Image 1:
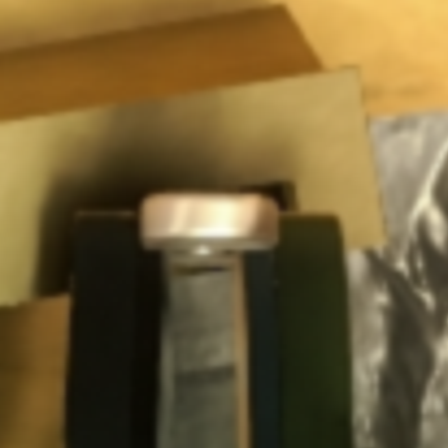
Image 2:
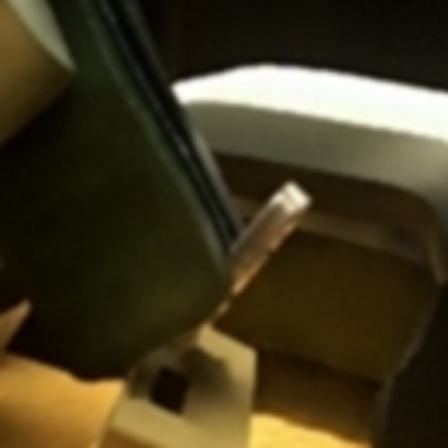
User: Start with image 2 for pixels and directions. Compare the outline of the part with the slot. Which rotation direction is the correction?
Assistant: Counterclockwise
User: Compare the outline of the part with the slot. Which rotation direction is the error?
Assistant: Clockwise
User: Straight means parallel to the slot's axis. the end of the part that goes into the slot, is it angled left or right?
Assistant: left
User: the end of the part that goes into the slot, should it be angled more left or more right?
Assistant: right
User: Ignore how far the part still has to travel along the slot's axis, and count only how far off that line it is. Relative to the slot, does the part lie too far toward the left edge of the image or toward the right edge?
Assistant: It lies too far toward the left edge.
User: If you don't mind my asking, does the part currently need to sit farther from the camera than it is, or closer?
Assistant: closer
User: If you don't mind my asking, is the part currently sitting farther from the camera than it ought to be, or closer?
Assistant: farther
